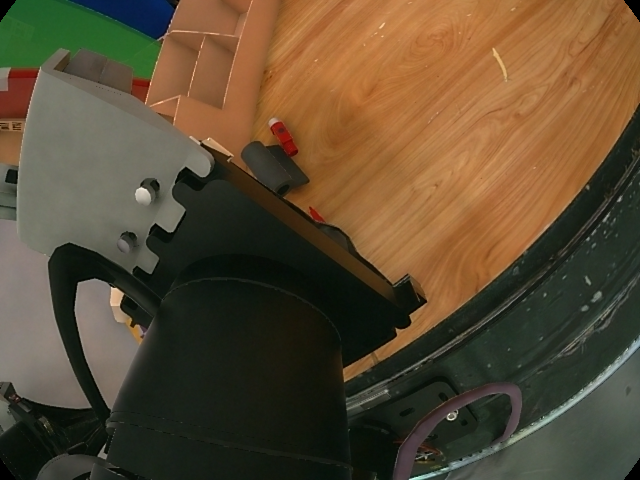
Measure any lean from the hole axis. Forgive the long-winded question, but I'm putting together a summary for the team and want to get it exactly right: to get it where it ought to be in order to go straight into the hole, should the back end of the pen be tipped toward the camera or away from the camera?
Away
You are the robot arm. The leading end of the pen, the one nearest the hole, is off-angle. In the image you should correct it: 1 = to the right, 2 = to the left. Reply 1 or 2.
2
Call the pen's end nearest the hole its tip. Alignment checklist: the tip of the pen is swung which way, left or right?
right
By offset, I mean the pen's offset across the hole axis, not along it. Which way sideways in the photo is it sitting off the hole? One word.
right
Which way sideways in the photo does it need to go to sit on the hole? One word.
left
